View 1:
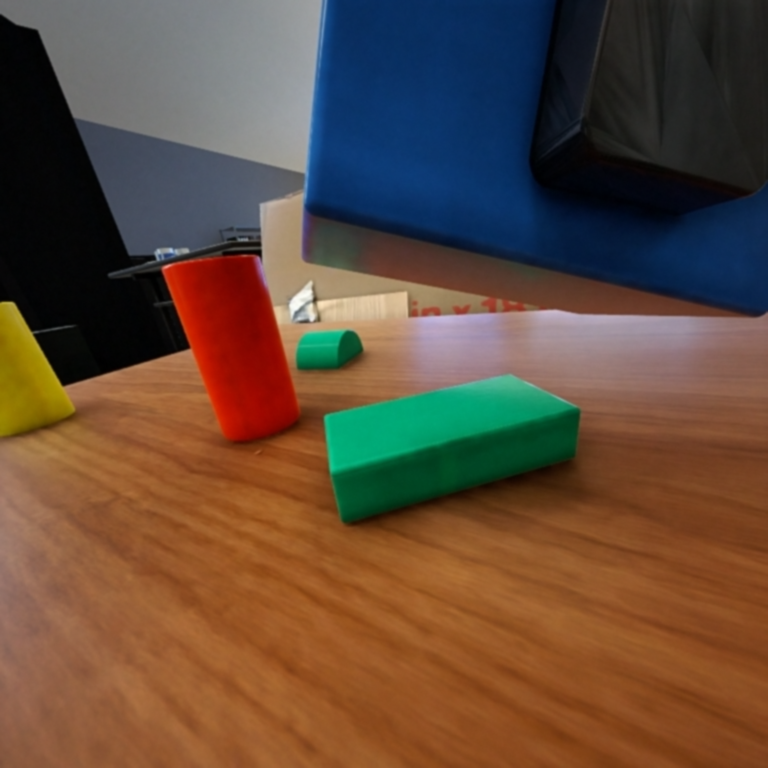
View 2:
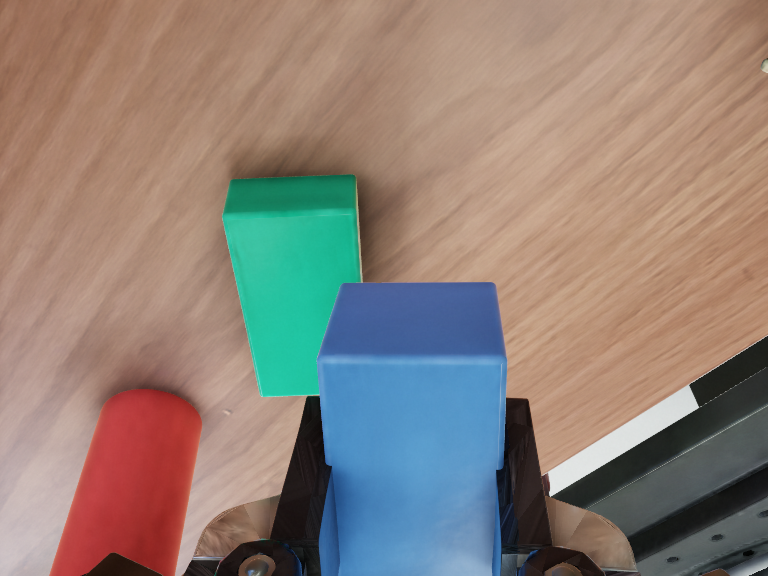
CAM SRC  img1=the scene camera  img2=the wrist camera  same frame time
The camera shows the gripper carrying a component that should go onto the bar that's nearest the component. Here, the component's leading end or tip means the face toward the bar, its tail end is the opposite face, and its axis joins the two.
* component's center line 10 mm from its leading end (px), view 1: x=522, y=215
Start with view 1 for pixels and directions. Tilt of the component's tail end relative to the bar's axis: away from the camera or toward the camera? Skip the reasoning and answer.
away
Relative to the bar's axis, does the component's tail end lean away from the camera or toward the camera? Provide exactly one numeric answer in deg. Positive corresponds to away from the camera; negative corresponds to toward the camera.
13
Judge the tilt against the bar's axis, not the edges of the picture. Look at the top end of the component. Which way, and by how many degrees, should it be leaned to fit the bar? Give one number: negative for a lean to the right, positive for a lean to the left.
+13°
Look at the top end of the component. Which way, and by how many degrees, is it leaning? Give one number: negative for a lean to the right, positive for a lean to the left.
-13°
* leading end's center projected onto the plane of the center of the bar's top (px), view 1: x=505, y=464
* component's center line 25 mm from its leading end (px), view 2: x=415, y=497
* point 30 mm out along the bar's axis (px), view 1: x=431, y=293
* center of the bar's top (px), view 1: x=440, y=411
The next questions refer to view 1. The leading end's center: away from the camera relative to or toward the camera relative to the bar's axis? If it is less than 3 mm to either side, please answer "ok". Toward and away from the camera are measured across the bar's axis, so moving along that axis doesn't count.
toward
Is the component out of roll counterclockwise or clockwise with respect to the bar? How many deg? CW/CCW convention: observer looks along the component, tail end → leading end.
counterclockwise, 1°
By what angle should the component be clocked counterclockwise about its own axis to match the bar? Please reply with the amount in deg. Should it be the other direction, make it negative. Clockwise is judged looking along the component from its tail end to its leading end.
-1
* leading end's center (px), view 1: x=506, y=287
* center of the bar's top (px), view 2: x=302, y=315
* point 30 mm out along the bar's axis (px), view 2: x=295, y=417
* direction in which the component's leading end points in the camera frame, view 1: [-0.14, 0.97, 0.20]
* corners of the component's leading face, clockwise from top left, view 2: x=339, y=280, x=496, y=280, x=489, y=528, x=356, y=525
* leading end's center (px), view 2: x=420, y=414
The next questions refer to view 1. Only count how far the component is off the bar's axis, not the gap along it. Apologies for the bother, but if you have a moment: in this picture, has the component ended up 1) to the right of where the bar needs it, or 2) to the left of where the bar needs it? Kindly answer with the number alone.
1
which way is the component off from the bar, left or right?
right
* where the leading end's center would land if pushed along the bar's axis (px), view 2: x=411, y=305
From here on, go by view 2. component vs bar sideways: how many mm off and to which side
26 mm, right
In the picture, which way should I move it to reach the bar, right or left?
left
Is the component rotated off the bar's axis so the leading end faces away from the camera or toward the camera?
away
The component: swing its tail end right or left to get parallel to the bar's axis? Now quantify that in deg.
right, 6°
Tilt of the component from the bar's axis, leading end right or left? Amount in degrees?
right, 6°
